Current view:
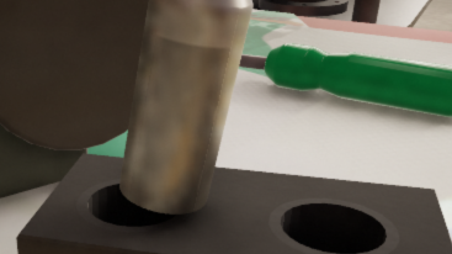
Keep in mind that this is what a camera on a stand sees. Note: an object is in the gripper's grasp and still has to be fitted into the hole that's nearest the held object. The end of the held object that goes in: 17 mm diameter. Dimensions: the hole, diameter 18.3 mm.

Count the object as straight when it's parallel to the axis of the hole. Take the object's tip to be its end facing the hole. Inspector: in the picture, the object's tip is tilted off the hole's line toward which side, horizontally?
Left
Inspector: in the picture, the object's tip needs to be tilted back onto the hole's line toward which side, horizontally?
Right
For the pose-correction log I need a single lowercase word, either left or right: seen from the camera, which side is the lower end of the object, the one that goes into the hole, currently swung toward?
left
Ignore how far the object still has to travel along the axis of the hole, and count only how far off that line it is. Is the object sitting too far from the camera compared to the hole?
No
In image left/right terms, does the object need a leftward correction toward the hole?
Yes
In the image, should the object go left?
Yes
